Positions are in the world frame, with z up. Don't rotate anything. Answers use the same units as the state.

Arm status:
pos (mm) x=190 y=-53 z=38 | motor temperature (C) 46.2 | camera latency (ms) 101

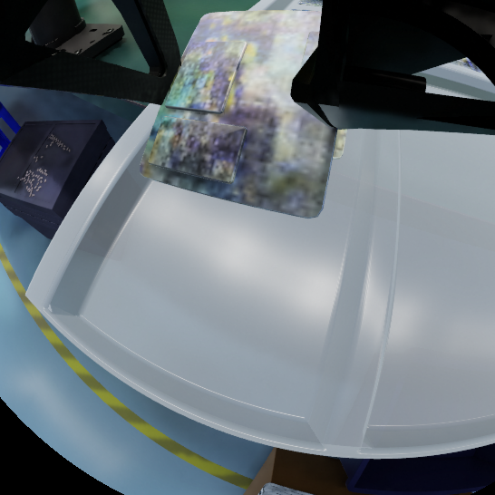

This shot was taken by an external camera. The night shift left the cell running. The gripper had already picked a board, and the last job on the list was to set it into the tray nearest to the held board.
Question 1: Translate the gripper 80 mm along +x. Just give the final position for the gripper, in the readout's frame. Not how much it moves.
x=270 y=-53 z=38
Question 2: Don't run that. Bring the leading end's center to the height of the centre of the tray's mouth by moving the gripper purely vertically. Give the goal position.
x=190 y=-53 z=17
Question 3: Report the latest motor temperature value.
46.2 C
